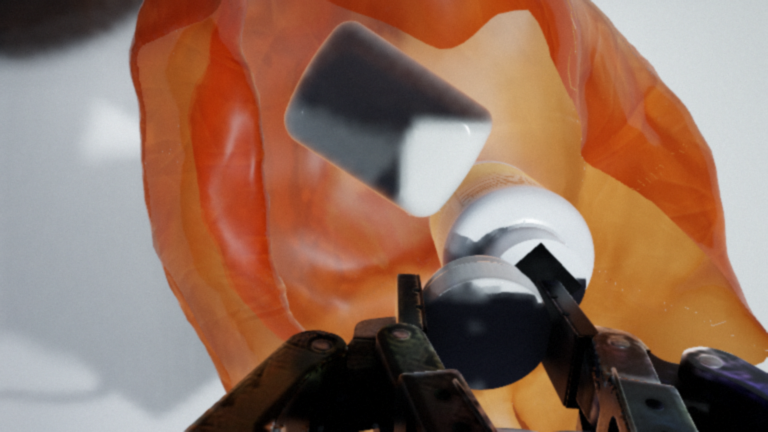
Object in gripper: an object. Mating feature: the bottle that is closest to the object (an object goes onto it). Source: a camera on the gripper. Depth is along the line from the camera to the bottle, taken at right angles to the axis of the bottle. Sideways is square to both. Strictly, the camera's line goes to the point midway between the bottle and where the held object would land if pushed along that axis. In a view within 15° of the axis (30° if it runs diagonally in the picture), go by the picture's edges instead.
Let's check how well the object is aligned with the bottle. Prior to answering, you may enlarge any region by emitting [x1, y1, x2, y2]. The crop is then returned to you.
[330, 102, 660, 432]
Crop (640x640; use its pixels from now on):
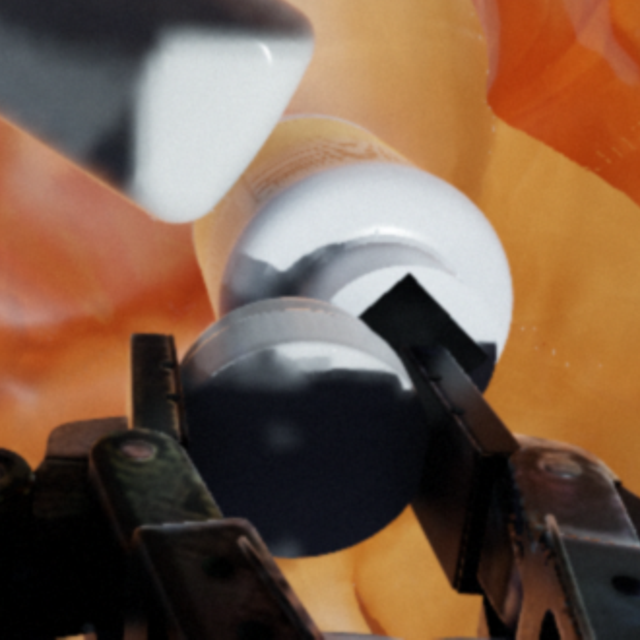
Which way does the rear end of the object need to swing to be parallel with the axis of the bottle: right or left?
right
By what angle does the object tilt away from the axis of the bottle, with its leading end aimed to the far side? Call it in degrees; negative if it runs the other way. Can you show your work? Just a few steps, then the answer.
If it were straight, the object would be seen about 26° from end-on
It's seen about 34° from end-on
Its rear end leans 34 - 26 = 8° to the far side, so its leading end points to the near side
So: -8
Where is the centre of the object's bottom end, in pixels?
(283, 395)
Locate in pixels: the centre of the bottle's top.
(401, 356)
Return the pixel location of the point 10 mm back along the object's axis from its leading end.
(292, 430)
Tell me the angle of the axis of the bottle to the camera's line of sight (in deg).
27 degrees
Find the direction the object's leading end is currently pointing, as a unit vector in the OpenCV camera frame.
[0.01, -0.40, 0.92]
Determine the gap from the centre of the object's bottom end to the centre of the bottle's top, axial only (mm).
4.0 mm
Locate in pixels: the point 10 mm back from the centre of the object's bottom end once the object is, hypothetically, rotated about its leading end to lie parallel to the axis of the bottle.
(293, 421)
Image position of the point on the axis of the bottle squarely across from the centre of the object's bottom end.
(408, 366)
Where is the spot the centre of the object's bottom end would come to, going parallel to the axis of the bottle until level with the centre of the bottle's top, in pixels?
(279, 385)
